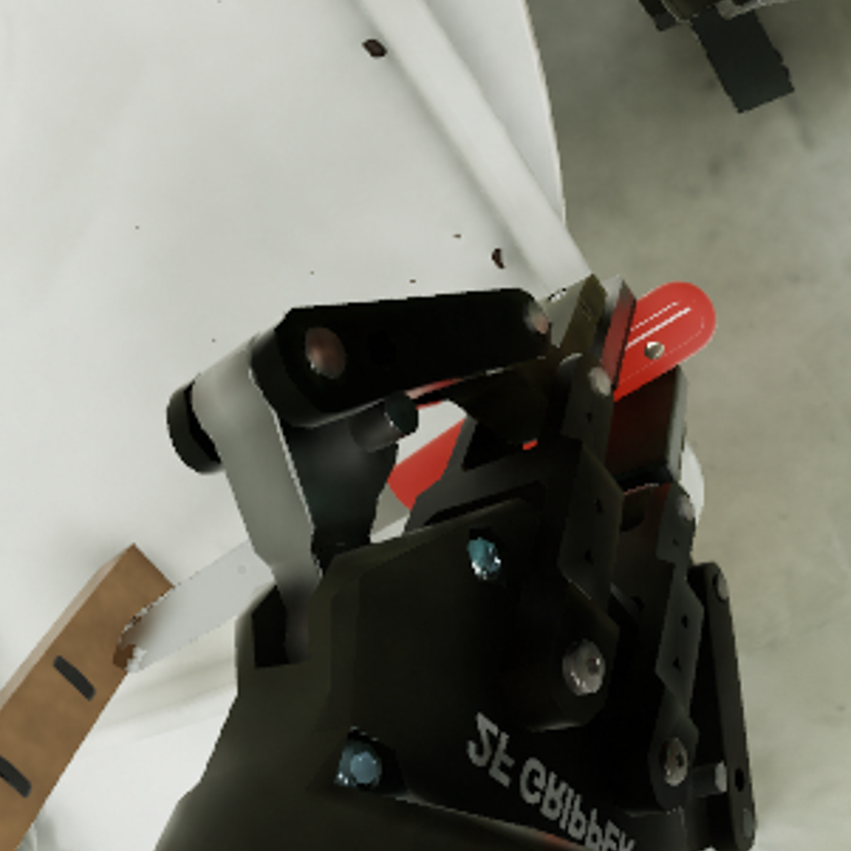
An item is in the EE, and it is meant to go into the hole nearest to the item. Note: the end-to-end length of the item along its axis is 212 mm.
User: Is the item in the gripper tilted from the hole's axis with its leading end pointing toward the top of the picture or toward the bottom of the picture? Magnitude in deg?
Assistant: Down, 2°
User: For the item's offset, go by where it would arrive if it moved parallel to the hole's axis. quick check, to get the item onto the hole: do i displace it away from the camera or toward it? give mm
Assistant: toward the camera, 1.9 mm
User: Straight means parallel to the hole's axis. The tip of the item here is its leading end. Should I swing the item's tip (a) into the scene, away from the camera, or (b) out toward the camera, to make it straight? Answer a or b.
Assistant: a
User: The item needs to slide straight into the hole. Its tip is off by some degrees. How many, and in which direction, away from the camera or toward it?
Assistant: 4 degrees, toward the camera.
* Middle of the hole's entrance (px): (75, 677)
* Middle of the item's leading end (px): (115, 664)
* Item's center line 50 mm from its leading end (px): (206, 606)
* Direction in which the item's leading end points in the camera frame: [-0.82, 0.51, 0.27]
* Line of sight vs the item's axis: 40°
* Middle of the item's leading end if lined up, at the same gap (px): (106, 658)
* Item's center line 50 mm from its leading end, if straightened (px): (200, 615)
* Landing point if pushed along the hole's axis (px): (83, 683)
